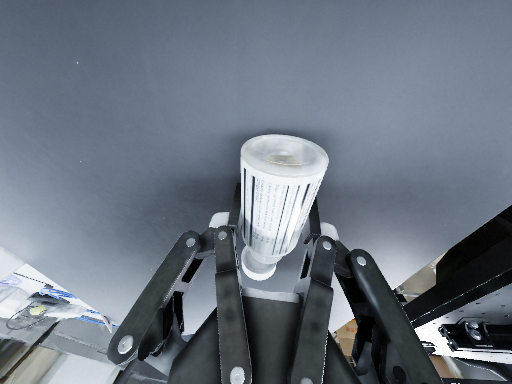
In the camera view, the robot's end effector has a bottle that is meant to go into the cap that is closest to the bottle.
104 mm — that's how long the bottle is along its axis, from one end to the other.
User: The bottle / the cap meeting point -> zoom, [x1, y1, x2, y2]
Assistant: [140, 90, 370, 320]
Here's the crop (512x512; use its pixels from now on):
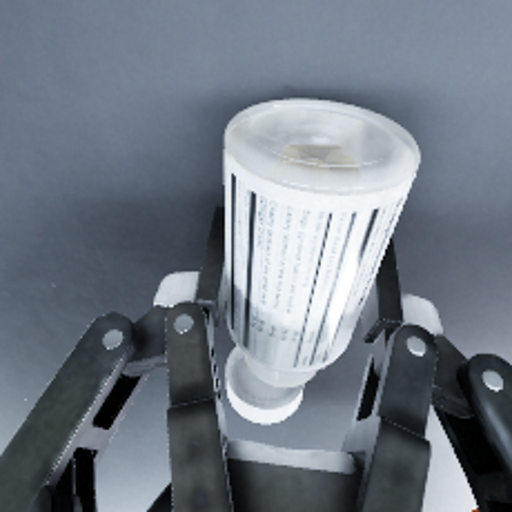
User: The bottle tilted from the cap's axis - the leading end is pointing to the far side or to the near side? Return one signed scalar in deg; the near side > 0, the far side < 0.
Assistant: -4
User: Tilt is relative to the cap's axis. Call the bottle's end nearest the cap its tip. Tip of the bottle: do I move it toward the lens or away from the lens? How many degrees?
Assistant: Toward the lens, 4°
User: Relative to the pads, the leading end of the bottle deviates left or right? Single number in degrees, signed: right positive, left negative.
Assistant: -1
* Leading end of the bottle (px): (282, 349)
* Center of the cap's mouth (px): (266, 368)
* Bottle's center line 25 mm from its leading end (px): (288, 315)
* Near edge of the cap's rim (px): (260, 403)
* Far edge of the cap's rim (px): (270, 339)
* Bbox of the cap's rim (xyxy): [230, 339, 301, 404]
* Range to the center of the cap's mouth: 18.3 cm
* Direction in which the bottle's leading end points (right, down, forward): [-0.05, 0.77, 0.63]
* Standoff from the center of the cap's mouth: 22 mm
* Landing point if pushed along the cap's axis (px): (277, 376)
